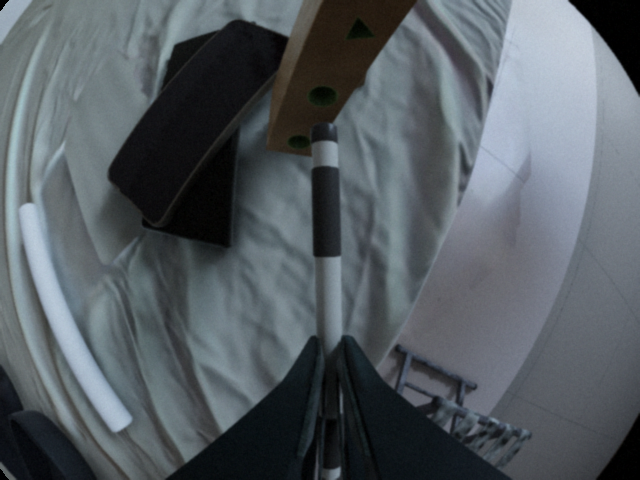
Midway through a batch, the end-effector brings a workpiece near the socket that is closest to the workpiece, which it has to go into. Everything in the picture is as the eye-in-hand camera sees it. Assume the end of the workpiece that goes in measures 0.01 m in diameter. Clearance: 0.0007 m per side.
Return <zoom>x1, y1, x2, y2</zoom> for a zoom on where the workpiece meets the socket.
<zoom>210, 40, 390, 220</zoom>
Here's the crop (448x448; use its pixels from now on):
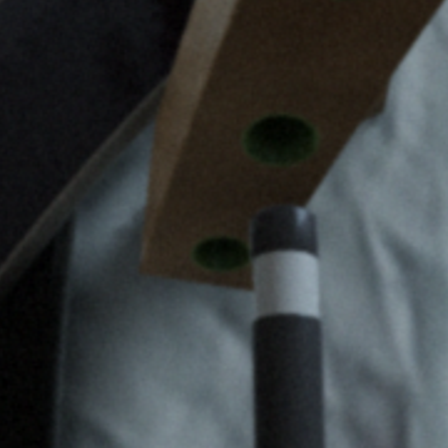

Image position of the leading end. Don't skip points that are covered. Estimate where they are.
(283, 215)

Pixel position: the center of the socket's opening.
(280, 140)

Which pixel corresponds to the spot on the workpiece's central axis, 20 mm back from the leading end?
(287, 345)

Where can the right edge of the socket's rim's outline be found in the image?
(316, 140)

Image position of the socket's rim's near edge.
(279, 115)

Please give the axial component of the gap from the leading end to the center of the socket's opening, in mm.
16

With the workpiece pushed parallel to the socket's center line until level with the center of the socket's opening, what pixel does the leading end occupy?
(281, 143)

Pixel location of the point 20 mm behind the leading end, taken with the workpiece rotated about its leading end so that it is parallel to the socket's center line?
(287, 331)

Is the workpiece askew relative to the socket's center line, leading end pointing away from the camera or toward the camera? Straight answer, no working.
Toward

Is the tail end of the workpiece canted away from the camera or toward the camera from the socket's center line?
Away
